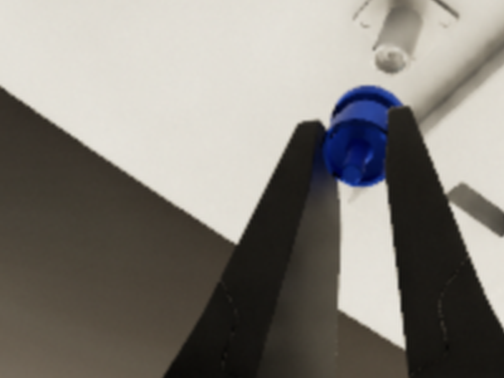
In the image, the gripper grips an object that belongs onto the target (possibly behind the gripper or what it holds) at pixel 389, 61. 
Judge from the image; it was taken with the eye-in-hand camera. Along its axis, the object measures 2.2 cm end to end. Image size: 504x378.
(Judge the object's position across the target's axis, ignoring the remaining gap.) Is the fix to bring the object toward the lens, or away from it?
Toward the lens, 3.8 mm.
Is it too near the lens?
No
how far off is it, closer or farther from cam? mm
farther, 3.8 mm
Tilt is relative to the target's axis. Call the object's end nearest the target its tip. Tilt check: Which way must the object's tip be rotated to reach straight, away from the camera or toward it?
The tip must be rotated 16.0° toward the camera.
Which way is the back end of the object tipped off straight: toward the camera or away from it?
The back end is tipped toward the camera.
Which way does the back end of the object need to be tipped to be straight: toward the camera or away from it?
The back end needs to be tipped away from the camera.
